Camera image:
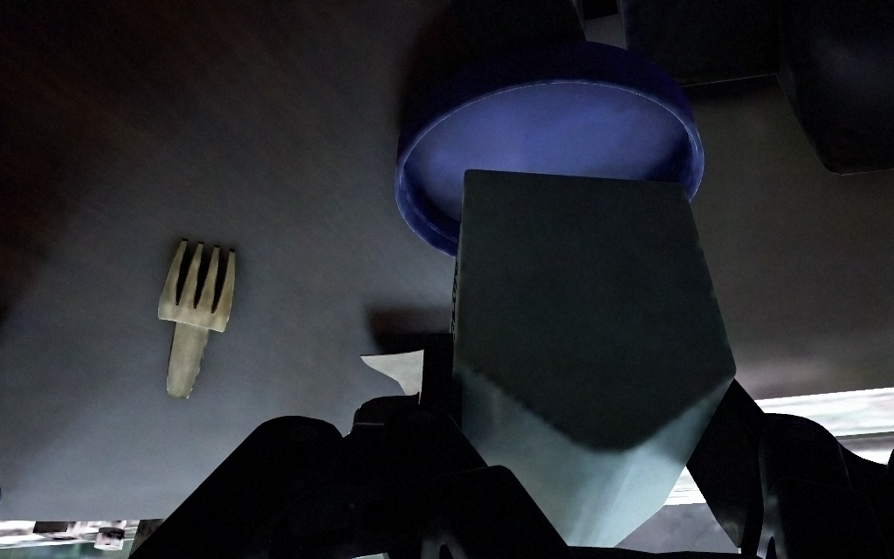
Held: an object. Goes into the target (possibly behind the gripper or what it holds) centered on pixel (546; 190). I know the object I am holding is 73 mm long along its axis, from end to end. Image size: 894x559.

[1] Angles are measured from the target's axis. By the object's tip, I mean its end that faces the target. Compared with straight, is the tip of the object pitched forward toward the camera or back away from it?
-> The tip is pitched back away from the camera.

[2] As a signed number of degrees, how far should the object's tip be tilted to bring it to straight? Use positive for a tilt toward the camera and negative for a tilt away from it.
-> +13°

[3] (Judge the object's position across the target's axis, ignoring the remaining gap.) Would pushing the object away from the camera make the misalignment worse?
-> No
